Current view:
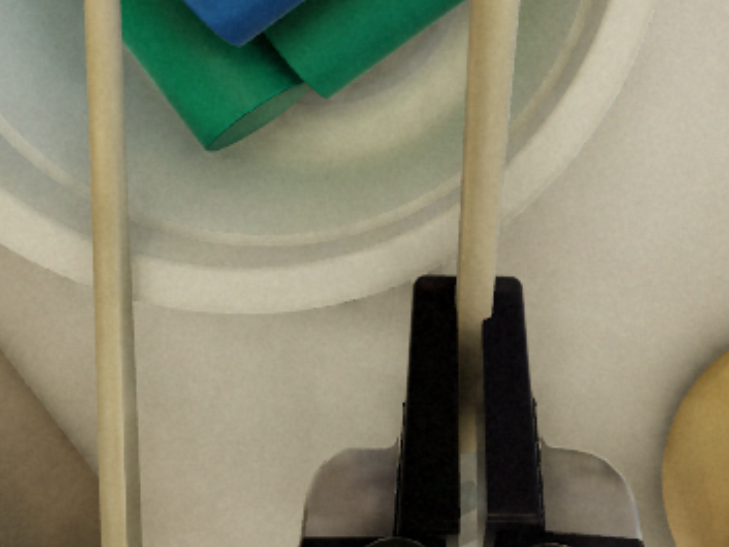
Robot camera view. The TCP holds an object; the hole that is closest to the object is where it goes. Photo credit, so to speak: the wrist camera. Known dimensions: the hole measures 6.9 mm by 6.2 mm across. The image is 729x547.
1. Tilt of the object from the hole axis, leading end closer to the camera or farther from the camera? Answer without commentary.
Farther
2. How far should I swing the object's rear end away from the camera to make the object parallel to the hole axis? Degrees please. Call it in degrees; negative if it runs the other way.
9
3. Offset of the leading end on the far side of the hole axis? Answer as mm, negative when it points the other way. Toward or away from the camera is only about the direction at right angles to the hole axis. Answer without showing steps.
0
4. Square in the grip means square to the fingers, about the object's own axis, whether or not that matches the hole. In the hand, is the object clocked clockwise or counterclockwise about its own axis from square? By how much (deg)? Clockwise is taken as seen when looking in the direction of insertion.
6 degrees counterclockwise
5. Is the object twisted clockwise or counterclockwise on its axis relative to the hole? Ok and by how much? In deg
21 degrees clockwise
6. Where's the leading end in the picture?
[463, 443]
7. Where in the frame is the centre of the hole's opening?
[464, 498]
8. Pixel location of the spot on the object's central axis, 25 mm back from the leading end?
[470, 353]
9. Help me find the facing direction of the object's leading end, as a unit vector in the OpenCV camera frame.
[-0.03, 0.84, 0.54]
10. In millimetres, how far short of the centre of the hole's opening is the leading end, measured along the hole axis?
15 mm
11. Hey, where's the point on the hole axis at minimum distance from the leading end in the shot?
[467, 443]
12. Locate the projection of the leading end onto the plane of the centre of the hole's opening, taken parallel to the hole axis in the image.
[461, 497]
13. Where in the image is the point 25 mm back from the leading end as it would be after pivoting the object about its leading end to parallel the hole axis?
[469, 335]
